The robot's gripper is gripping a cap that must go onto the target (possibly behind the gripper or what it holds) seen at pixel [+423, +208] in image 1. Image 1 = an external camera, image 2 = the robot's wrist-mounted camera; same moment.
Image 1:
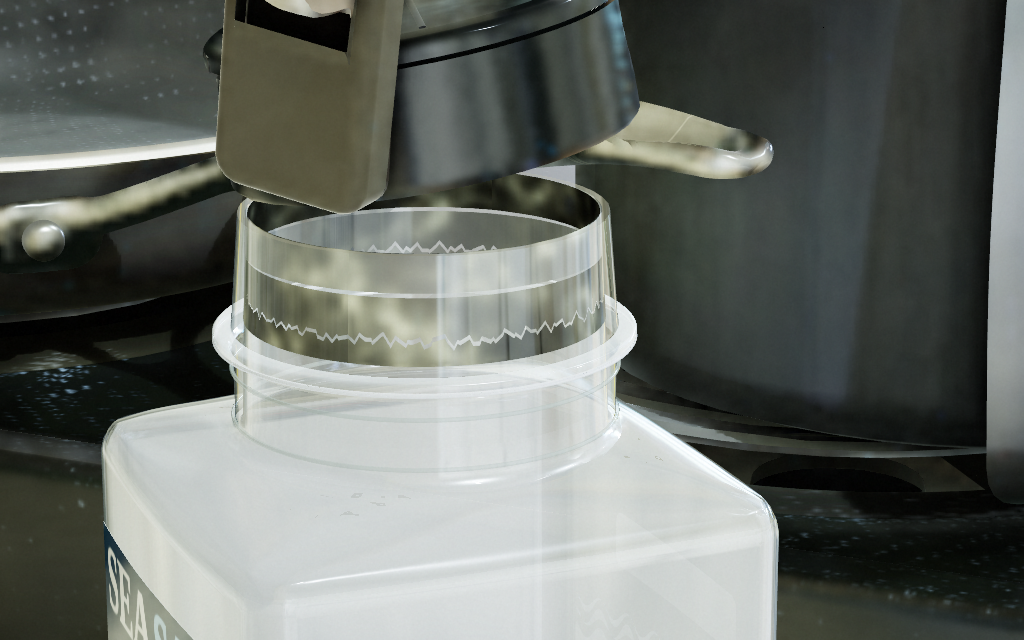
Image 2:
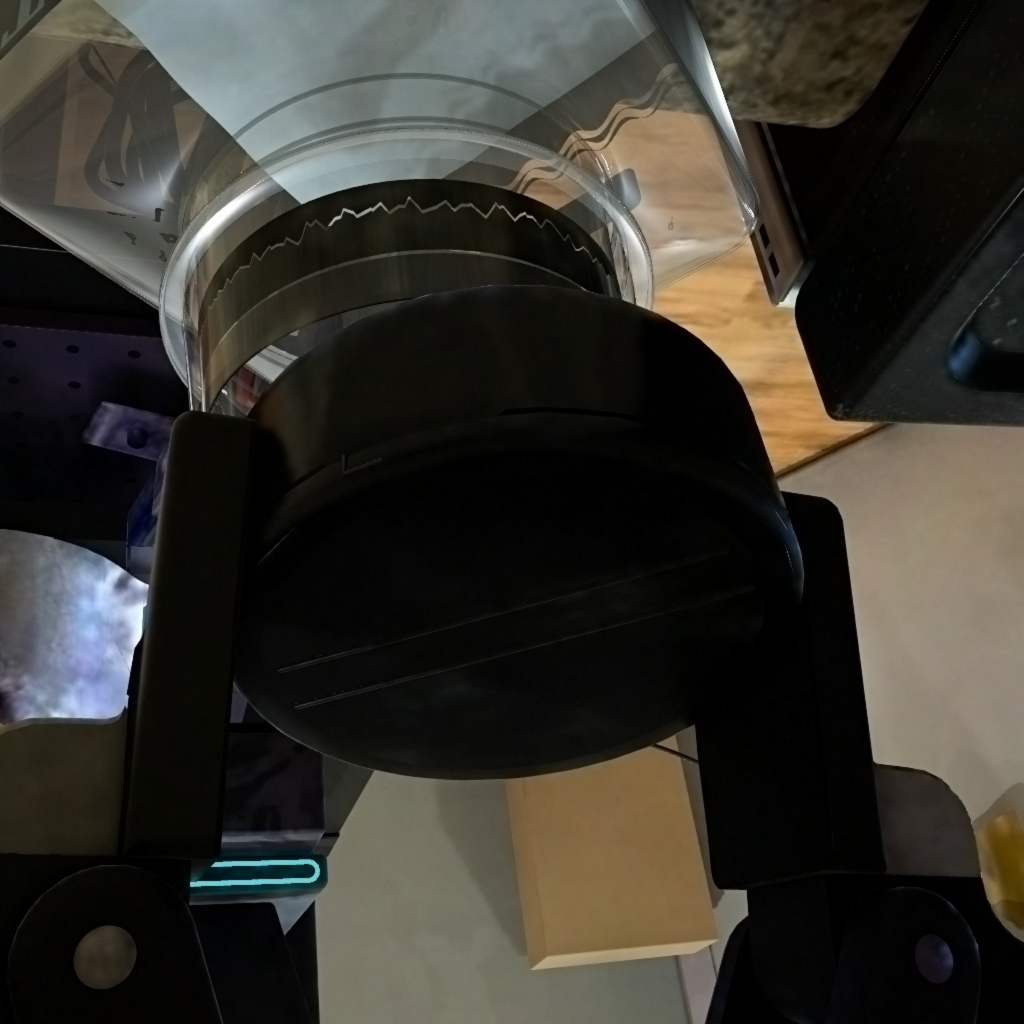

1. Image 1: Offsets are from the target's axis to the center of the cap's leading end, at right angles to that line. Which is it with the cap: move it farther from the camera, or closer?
Move it closer to the camera, 7 mm.
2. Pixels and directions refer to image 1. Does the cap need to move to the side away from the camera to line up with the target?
No
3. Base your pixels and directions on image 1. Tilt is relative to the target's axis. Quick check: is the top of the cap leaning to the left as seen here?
Yes.
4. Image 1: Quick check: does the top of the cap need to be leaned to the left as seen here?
No.
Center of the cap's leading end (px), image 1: [435, 145]
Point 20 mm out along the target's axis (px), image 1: [422, 56]
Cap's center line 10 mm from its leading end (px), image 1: [421, 71]
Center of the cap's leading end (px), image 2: [497, 492]
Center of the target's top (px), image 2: [426, 443]
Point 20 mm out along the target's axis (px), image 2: [445, 610]
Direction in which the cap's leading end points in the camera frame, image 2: [-0.10, -0.75, 0.65]
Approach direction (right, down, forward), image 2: [-0.13, -0.85, 0.51]
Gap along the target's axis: 7 mm
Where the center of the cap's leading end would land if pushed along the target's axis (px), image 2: [489, 438]
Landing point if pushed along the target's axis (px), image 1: [436, 196]
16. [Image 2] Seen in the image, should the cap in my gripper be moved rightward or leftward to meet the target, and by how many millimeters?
Leftward, 7 mm
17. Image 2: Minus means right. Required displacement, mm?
7 mm
